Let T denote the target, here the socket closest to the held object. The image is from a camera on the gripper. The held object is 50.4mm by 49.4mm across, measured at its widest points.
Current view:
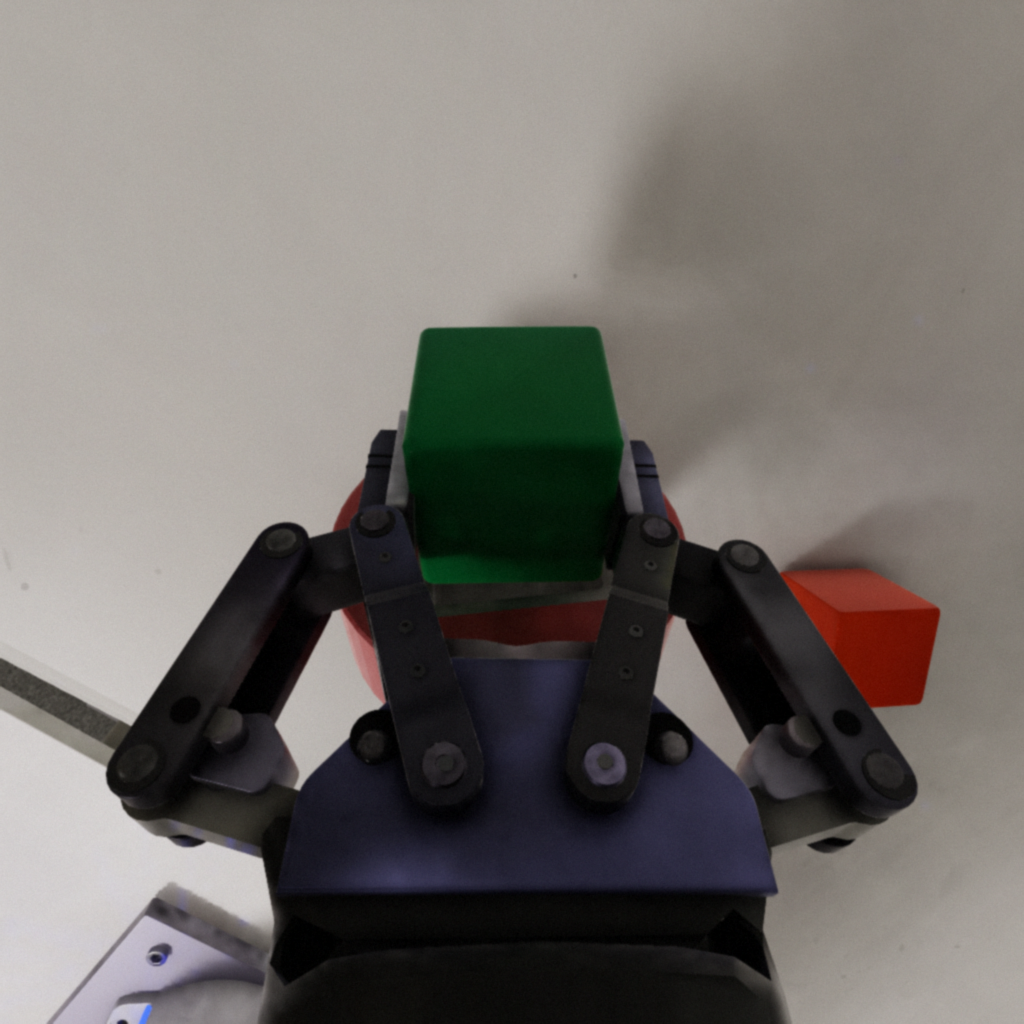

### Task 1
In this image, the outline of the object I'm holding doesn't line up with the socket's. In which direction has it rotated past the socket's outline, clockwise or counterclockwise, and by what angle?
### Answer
Clockwise, 7°.

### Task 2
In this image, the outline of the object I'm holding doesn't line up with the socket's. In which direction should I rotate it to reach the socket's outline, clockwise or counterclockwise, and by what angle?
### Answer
Counterclockwise, 7°.

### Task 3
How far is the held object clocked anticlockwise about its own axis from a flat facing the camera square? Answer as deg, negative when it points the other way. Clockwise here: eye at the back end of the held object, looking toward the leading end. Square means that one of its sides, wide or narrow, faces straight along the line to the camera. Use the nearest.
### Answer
1

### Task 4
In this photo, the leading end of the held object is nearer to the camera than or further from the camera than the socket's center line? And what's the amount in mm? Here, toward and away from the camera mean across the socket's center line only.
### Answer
4 mm nearer

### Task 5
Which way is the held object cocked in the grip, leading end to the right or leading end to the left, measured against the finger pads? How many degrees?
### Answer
3° right

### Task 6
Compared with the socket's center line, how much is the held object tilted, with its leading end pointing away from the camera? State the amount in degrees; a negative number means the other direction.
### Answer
1

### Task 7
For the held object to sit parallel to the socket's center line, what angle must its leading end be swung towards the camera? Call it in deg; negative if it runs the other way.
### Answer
1

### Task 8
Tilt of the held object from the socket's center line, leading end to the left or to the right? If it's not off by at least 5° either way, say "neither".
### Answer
neither

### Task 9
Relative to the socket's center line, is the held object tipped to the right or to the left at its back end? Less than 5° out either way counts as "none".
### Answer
none
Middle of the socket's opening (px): [509, 532]
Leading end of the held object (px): [511, 519]
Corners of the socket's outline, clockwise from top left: [426, 484], [570, 472], [605, 588], [433, 606]
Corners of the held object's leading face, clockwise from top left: [435, 464], [584, 462], [602, 584], [423, 586]
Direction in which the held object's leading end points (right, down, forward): [0.00, 0.69, 0.72]
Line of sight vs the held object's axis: 43°
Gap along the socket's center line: 11 mm
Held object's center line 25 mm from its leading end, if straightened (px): [512, 455]
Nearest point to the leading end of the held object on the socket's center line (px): [509, 508]
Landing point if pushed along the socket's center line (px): [510, 543]
